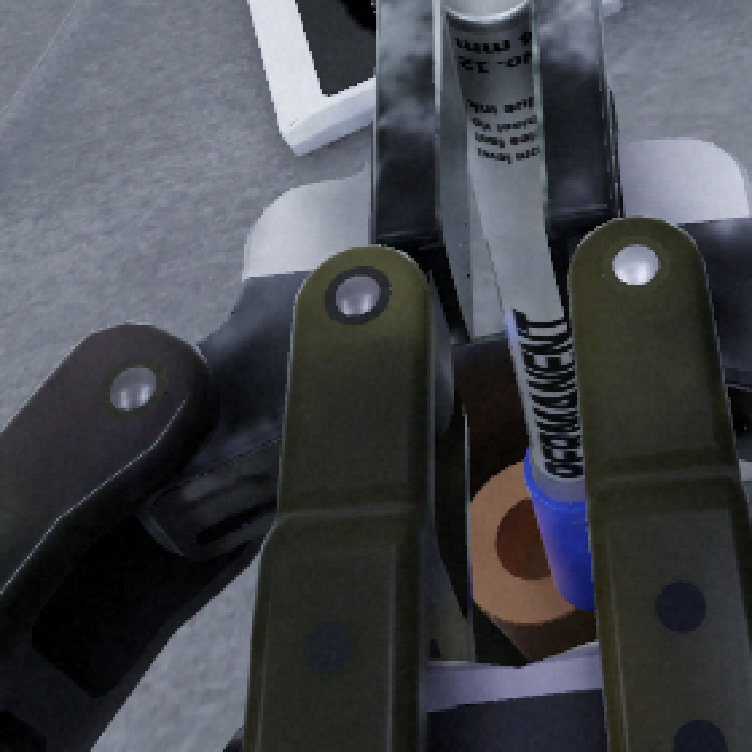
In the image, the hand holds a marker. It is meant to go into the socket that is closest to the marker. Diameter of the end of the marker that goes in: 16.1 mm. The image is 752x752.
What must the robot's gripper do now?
Swing the marker's tail end 11° left, pivoting on its leading end. Move the marker 13 mm left and 9 mm up in the image. Then guide it straight in.
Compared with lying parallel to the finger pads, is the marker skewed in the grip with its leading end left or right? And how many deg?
0°
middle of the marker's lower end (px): (591, 570)
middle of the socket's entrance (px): (536, 537)
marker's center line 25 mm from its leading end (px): (582, 517)
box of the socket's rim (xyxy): [495, 495, 577, 580]
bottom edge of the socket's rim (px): (534, 580)
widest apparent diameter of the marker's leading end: 80 px
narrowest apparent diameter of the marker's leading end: 78 px
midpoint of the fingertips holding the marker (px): (494, 11)
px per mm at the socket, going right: 4.7
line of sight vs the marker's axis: 22°
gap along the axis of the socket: 3 mm
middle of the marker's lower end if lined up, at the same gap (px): (531, 531)
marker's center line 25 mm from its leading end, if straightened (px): (557, 523)
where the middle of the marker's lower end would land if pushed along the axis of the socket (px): (595, 576)
